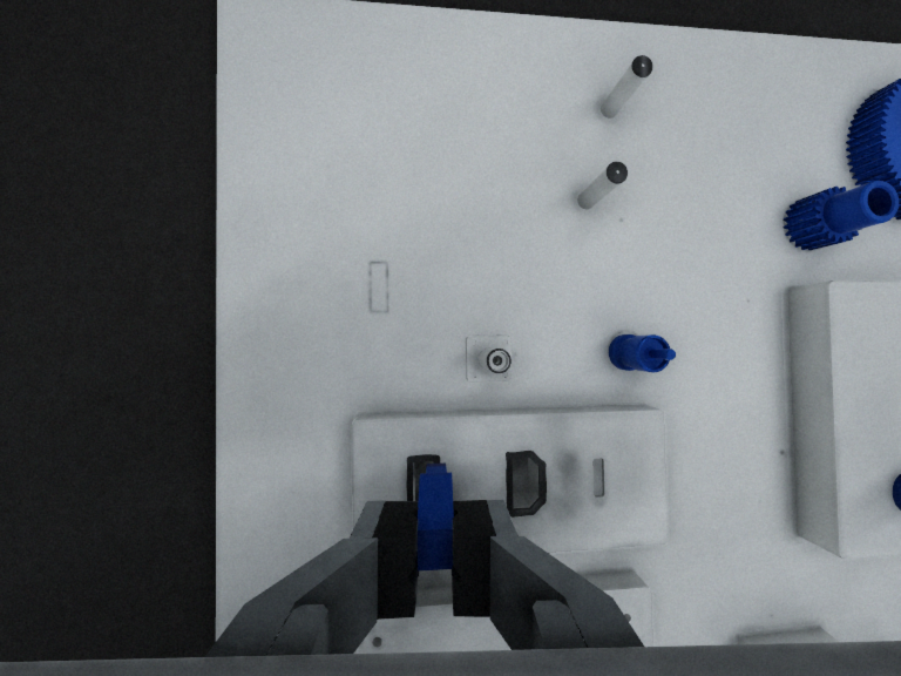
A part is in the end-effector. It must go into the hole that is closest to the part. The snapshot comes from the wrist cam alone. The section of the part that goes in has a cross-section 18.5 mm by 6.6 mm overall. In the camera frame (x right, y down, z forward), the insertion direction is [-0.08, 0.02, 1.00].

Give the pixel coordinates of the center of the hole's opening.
x=423, y=489
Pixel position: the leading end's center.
x=436, y=490
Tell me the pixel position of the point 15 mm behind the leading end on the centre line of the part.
x=436, y=519
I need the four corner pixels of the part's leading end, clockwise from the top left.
x=426, y=463, x=446, y=462, x=447, y=518, x=427, y=519
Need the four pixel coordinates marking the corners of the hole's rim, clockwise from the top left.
x=412, y=461, x=434, y=460, x=434, y=516, x=413, y=518
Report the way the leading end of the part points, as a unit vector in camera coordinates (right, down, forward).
[-0.04, 0.00, 1.00]
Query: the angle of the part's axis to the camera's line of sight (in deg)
28.3
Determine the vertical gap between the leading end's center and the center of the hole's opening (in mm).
5.7
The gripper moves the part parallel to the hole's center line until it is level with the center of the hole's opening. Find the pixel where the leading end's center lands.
x=436, y=482
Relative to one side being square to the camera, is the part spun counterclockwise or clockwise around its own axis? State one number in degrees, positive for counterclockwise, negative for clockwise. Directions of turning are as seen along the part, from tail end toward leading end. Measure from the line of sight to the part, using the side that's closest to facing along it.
1.8
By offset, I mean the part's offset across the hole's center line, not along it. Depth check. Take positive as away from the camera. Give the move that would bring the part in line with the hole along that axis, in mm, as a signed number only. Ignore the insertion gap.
+2.1
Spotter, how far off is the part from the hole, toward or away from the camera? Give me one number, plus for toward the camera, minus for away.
+2.1 mm
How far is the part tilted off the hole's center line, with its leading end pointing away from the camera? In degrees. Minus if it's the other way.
-1.2
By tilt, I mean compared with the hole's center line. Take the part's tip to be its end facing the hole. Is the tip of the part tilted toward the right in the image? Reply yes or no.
yes
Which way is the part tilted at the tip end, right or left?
Right
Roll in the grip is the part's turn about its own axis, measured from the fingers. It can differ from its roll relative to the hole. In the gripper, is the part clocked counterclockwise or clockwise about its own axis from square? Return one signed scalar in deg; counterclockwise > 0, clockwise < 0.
1.6
